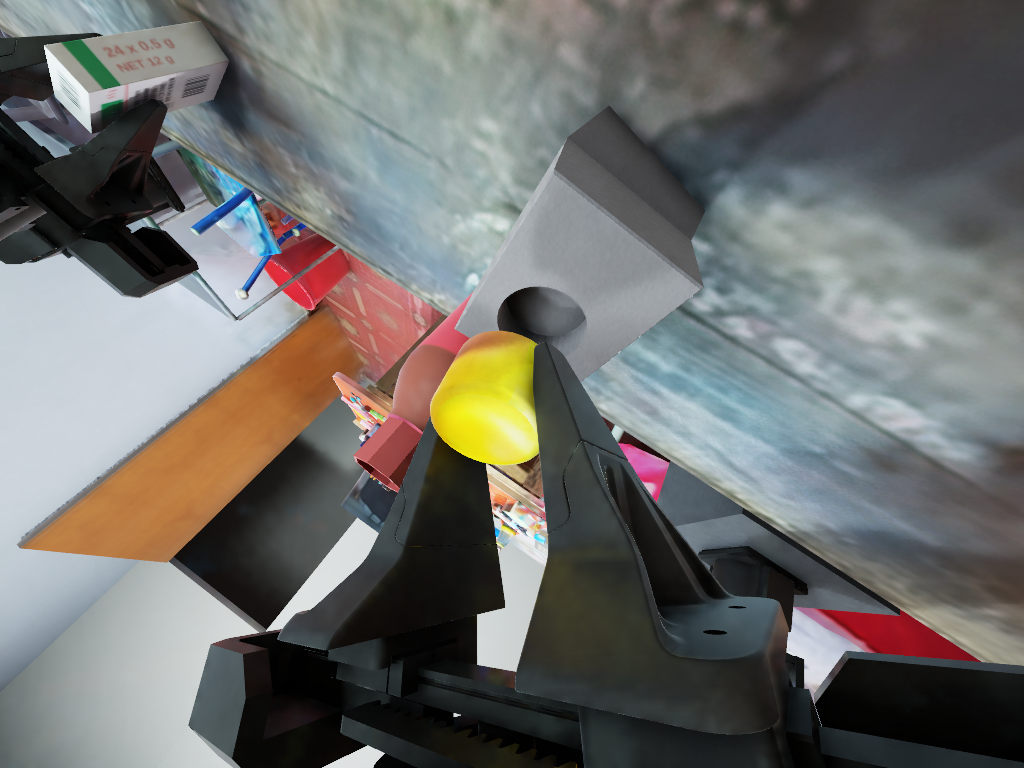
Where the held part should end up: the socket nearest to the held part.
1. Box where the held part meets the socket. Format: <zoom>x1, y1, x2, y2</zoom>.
<zoom>420, 220, 670, 470</zoom>
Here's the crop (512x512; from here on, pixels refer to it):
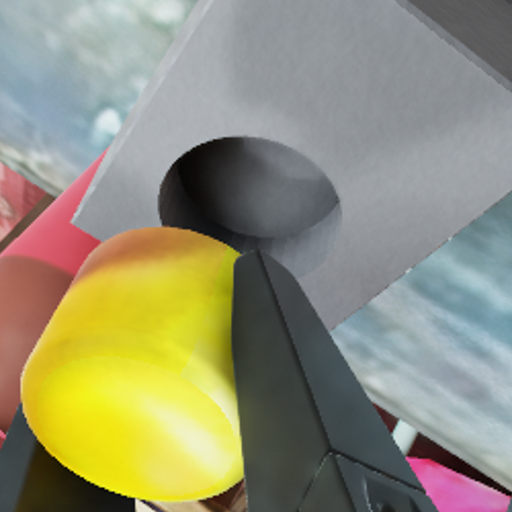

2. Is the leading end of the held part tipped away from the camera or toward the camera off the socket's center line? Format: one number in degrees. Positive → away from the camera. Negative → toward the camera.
6

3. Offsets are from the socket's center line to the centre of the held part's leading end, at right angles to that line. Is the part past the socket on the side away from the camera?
No

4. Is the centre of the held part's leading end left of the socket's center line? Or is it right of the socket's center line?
Left

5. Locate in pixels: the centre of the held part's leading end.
(179, 309)

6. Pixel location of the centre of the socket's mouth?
(247, 218)

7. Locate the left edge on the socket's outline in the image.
(158, 192)

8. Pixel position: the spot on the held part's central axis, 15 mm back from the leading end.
(155, 373)

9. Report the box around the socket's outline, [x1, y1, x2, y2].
[158, 136, 342, 285]

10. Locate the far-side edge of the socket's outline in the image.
(227, 281)

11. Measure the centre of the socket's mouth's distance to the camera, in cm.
13.5 cm

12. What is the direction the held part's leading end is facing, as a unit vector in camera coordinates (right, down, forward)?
[0.22, -0.66, 0.72]

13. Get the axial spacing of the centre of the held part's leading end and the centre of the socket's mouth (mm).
28.2 mm

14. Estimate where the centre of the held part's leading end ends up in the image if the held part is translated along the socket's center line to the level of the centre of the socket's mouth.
(213, 204)

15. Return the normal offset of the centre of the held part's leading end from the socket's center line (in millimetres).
7.1 mm
